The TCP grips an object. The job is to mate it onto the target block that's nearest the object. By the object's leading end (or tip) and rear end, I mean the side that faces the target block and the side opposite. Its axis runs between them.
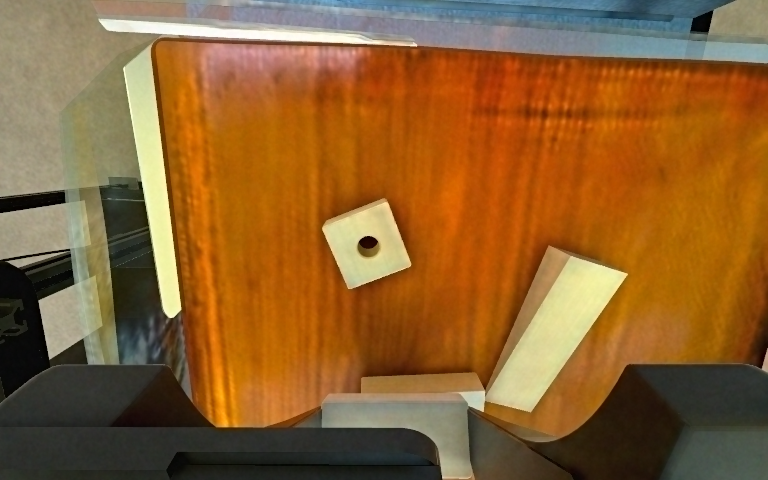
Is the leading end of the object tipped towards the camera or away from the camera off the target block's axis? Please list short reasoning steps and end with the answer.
Leading end at [394, 427]
10 mm back along its center line: [394, 435]
If it were straight, that would be at [396, 445]
The difference has a component of 8.6 px towards the camera
At about 1.96 px/mm, that's 8.6 / 1.96 = 4.4 mm
Its rear end leans asin(4.4 / 10) = 26° that way, so its leading end points away from the camera
=> Away
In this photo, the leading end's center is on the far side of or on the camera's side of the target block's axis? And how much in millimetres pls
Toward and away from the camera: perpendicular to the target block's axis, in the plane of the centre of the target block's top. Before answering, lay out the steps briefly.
Leading end at [394, 427], target block at [423, 418]
Gap along the axis ≈ 12.3 mm
Pushed straight on, it lands at [392, 407]
Its miss has a component of 16.3 px towards the camera
Scale that way ≈ 1.72 px/mm
Offset = 16.3 / 1.72 = 9.5 mm
=> Camera's side, 9.5 mm
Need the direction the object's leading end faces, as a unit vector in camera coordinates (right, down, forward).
[0.02, 0.21, 0.98]
